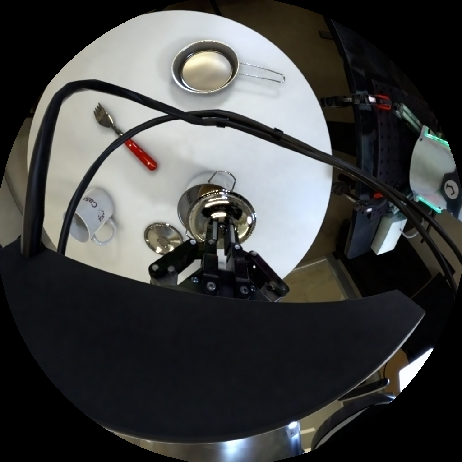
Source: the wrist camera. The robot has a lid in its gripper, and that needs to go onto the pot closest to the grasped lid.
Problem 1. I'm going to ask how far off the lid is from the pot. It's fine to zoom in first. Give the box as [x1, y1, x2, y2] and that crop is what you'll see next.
[130, 140, 300, 310]
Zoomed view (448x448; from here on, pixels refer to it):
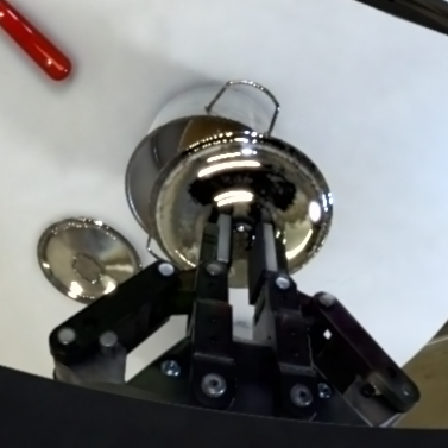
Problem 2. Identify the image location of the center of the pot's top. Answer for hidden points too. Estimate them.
(205, 193)
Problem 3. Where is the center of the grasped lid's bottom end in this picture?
(240, 218)
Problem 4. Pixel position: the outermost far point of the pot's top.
(201, 258)
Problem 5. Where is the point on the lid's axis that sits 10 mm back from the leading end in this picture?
(240, 229)
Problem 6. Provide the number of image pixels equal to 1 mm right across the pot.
1.7
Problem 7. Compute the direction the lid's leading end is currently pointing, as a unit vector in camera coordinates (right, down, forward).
[-0.05, -0.58, 0.81]
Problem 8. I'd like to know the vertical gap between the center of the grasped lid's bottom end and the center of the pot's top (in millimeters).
28.7
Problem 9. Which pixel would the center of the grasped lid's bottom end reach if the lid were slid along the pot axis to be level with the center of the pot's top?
(240, 191)
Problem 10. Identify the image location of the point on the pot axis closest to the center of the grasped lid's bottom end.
(200, 220)
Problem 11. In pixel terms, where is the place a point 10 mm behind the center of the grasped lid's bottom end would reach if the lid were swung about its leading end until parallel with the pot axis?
(240, 229)
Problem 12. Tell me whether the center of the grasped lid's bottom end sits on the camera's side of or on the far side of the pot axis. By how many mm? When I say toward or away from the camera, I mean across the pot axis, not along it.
3.2 mm to the camera's side
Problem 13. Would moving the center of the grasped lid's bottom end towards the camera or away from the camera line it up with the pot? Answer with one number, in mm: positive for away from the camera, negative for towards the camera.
3.2
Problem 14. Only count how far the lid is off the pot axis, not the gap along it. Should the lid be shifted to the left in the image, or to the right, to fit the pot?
It should be shifted to the left.
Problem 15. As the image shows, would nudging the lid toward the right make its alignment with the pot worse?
Yes
